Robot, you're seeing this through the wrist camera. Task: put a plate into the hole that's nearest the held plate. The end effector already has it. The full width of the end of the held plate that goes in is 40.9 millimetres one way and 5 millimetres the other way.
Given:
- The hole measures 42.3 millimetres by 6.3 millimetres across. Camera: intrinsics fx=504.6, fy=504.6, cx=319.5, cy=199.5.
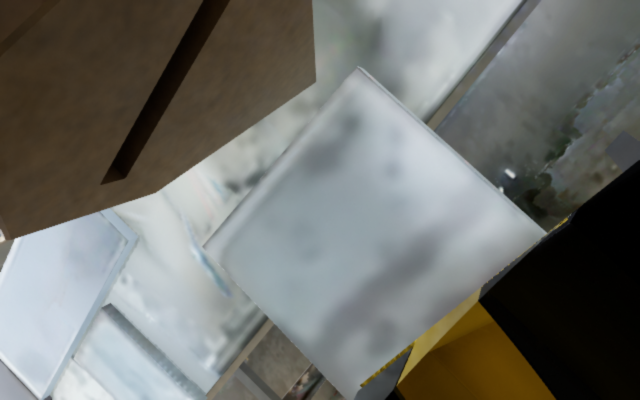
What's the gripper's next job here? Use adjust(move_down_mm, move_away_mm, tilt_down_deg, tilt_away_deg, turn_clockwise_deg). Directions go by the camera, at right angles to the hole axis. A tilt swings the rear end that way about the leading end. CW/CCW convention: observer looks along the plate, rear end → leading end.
adjust(4.4, -3.5, -1, 1, -7)

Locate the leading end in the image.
(276, 160)

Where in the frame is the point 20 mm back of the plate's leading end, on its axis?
(363, 245)

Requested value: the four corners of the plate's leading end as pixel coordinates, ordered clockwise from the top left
(352, 61), (360, 65), (215, 241), (200, 247)

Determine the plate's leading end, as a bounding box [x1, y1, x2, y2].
[200, 61, 360, 247]

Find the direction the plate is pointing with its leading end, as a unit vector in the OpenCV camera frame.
[-0.71, -0.69, 0.14]

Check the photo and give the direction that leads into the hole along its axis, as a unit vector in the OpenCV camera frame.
[-0.72, -0.68, 0.13]

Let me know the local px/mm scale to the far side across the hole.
3.0

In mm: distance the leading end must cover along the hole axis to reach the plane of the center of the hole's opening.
20.8 mm

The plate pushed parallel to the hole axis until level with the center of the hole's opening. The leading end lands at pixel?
(190, 78)

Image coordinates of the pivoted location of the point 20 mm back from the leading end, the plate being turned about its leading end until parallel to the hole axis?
(365, 244)
